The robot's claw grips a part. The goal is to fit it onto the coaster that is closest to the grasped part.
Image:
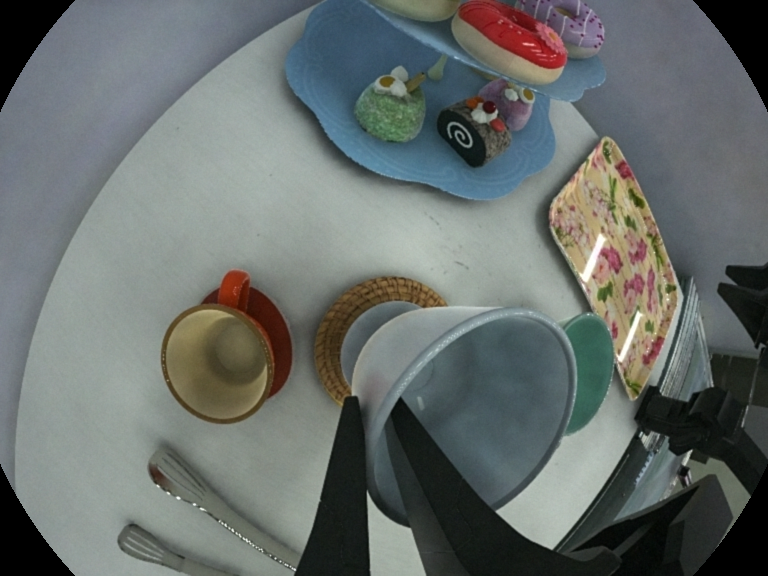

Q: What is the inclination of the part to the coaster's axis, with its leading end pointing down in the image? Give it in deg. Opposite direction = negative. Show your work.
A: Leading end at (395, 355)
50 mm back along its center line: (433, 387)
If it were straight, that would be at (424, 378)
The difference has a component of 10.5 px down in the image
At about 2.14 px/mm, that's 10.5 / 2.14 = 4.9 mm
Its rear end leans asin(4.9 / 50) = 6° that way, so its leading end points up in the image
=> -6
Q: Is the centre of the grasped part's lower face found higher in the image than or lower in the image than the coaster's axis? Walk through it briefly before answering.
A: Leading end at (395, 355), coaster at (393, 354)
Gap along the axis ≈ 31.4 mm
Pushed straight on, it lands at (383, 346)
Its miss has a component of 8.3 px up in the image
Scale that way ≈ 1.39 px/mm
Offset = 8.3 / 1.39 = 6.0 mm
=> Higher
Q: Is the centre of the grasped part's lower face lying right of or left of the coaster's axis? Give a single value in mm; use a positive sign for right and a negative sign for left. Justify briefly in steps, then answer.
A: Leading end at (395, 355), coaster at (393, 354)
Gap along the axis ≈ 31.4 mm
Pushed straight on, it lands at (383, 346)
Its miss has a component of 9.8 px left
Scale that way ≈ 1.39 px/mm
Offset = 9.8 / 1.39 = 7.1 mm
=> -7.1
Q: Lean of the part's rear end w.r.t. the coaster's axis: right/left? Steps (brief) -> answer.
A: Leading end at (395, 355)
50 mm back along its center line: (433, 387)
If it were straight, that would be at (424, 378)
The difference has a component of 9.7 px right
At about 2.13 px/mm, that's 9.7 / 2.13 = 4.6 mm
Its rear end leans asin(4.6 / 50) = 5° that way, so its leading end points left
=> Right
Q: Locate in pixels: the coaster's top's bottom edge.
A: (392, 423)
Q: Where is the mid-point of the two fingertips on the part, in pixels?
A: (366, 401)
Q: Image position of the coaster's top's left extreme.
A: (315, 356)
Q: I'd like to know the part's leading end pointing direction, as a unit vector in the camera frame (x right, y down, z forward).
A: [-0.31, -0.08, 0.95]
